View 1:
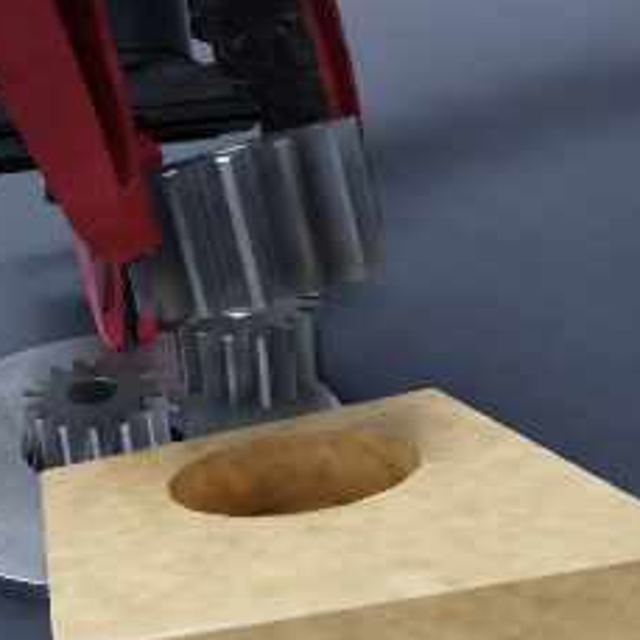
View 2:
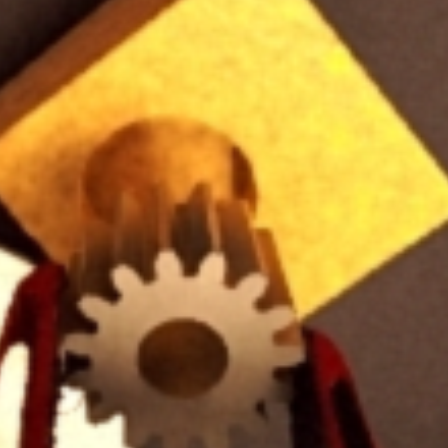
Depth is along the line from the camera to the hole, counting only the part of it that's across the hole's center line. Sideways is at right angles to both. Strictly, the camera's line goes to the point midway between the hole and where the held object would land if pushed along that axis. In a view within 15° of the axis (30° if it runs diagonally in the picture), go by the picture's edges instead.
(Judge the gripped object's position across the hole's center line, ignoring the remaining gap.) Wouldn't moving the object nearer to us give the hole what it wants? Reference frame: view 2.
No
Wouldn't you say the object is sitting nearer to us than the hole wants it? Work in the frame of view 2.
Yes
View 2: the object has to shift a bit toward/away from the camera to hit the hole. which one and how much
away, 3 mm
